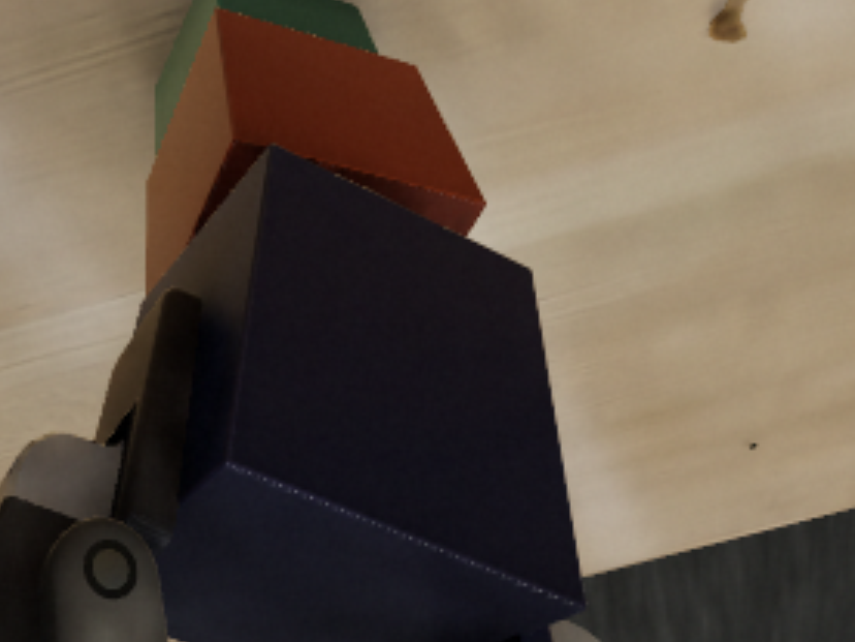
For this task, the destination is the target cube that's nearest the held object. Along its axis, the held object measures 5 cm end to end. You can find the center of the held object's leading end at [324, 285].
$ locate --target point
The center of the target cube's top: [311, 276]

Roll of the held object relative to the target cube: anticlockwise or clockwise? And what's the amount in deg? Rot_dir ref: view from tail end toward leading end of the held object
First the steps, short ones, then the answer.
Across its leading end, its midline runs from [199, 228] to [442, 339]
Matched to the target cube, that would run from [192, 239] to [452, 330]
So it's rolled about 8° clockwise
Answer: 8° clockwise
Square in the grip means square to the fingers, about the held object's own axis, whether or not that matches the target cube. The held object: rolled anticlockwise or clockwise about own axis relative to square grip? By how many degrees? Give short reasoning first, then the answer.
Across its leading end, its midline runs from [199, 228] to [442, 339]
Square in the fingers, that would run from [198, 230] to [444, 337]
So it's rolled about 2° clockwise
Answer: 2° clockwise
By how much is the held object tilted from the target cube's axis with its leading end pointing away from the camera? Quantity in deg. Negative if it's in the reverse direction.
-6
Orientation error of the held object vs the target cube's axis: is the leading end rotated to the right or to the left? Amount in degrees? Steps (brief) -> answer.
Leading end at [324, 285]
50 mm back along its center line: [302, 604]
If it were straight, that would be at [394, 577]
The difference has a component of 97.1 px to the left
At about 7.89 px/mm, that's 97.1 / 7.89 = 12.3 mm
Its tail end leans asin(12.3 / 50) = 14° that way, so its leading end points to the right
Answer: 14° right
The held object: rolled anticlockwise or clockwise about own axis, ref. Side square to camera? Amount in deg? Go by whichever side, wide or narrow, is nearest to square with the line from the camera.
29° clockwise
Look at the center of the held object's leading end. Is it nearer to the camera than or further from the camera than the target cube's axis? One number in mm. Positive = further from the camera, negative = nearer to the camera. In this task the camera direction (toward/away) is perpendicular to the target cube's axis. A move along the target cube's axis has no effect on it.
-6.6
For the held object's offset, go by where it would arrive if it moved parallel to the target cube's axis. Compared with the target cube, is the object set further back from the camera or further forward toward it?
Further forward
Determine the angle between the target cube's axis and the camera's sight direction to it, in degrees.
45
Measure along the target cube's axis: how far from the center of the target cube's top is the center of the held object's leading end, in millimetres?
9.4 mm
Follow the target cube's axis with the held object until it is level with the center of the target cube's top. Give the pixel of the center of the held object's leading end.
[315, 248]
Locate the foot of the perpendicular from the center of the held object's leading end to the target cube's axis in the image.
[320, 314]
